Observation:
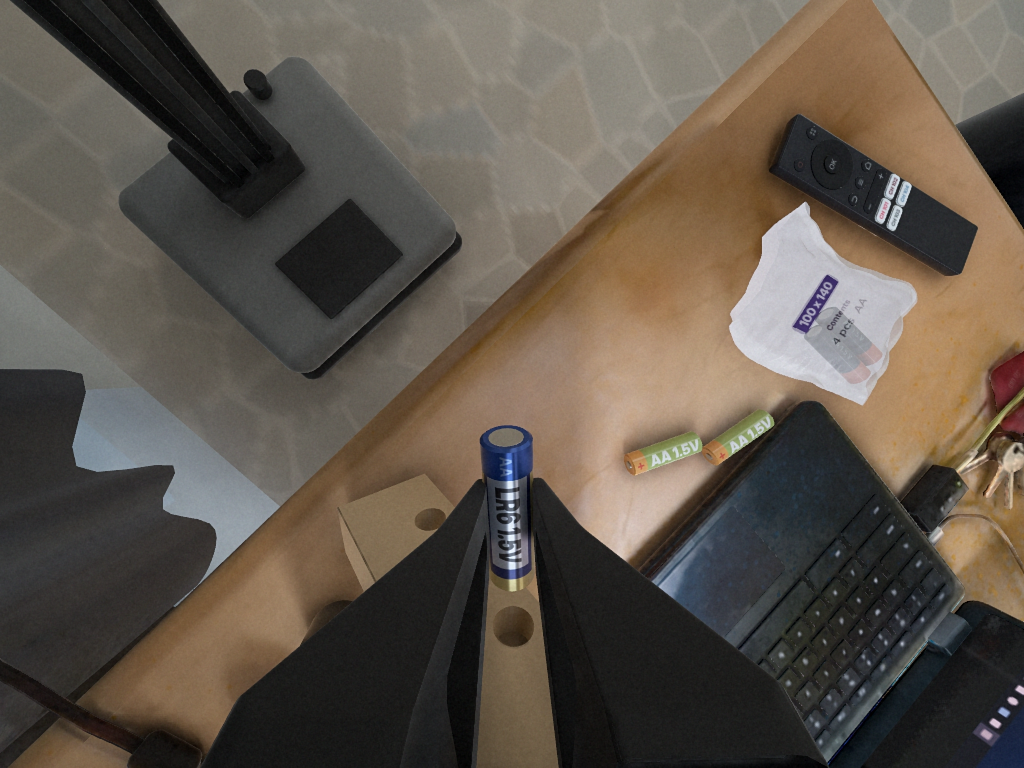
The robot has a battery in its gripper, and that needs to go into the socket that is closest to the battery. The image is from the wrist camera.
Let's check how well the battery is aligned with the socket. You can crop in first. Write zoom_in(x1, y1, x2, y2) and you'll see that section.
zoom_in(400, 440, 700, 740)
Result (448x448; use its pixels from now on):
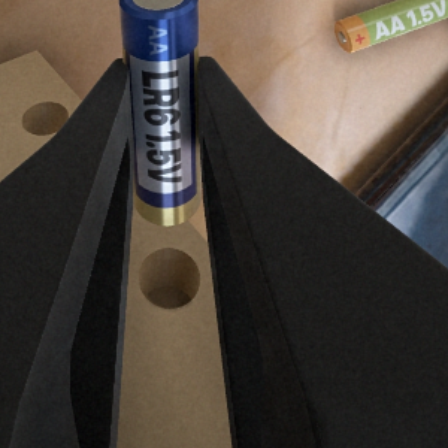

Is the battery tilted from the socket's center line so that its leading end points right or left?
Right

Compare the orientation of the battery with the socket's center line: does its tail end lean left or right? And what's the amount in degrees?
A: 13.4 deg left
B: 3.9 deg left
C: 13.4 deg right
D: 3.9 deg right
B

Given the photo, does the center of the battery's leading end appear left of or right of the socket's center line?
Left

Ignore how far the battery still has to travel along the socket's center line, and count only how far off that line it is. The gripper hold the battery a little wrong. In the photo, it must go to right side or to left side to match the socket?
Right side

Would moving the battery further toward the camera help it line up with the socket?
No

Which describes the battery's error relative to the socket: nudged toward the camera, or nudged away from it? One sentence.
It's nudged toward the camera.

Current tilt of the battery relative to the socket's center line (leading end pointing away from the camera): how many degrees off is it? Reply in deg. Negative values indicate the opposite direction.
-1.2

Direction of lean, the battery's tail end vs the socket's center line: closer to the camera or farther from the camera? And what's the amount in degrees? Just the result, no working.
Farther, 1.2 deg

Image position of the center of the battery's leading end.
[167, 200]

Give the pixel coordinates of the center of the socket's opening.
[169, 276]

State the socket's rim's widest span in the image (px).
62 px

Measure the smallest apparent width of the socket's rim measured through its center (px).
60 px

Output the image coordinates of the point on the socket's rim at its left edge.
[138, 274]

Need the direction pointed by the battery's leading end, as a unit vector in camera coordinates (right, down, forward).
[0.03, 0.92, 0.38]

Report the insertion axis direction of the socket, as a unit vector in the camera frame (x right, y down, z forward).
[-0.03, 0.91, 0.41]

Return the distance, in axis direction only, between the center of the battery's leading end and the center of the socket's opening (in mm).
32 mm

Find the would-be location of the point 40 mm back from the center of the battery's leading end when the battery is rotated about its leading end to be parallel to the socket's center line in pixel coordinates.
[174, 46]

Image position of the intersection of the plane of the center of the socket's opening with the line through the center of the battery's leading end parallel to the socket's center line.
[163, 296]
